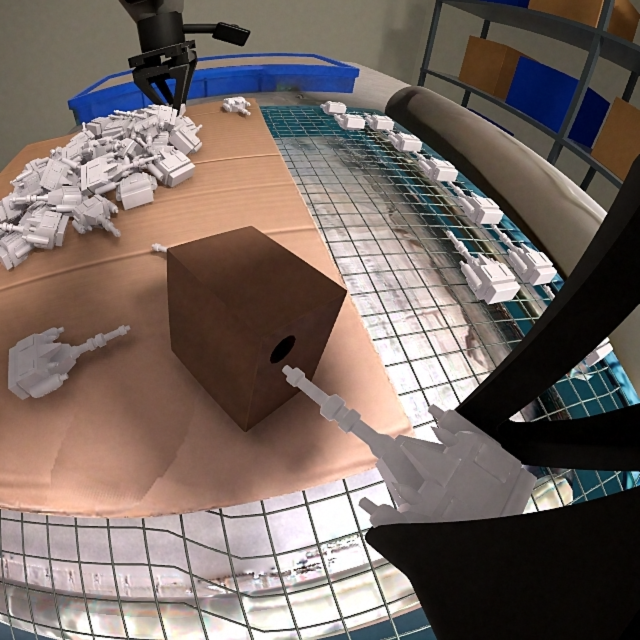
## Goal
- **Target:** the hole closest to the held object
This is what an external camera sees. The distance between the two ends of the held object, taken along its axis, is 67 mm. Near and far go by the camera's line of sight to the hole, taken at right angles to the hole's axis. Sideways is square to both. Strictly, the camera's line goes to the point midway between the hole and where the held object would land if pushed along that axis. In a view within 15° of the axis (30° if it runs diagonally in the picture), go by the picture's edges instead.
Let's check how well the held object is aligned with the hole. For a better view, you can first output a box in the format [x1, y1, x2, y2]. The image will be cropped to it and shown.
[210, 310, 370, 470]
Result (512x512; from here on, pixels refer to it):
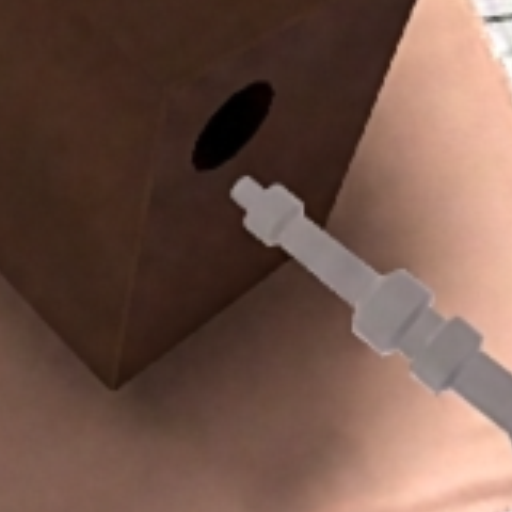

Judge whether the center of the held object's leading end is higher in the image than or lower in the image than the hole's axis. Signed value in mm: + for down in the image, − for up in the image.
3.4

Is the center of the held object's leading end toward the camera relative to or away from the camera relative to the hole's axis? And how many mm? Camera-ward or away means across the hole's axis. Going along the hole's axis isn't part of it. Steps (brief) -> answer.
Leading end at (239,186), hole at (233,126)
Gap along the axis ≈ 6.4 mm
Pushed straight in, it lands at (185,138)
Its miss has a component of 28.6 px toward the camera
Scale that way ≈ 4.65 px/mm
Offset = 28.6 / 4.65 = 6.2 mm
So: toward, 6.2 mm

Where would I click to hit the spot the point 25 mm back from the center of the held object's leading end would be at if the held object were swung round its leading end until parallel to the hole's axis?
(480,392)

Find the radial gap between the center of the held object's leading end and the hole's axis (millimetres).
7.0 mm
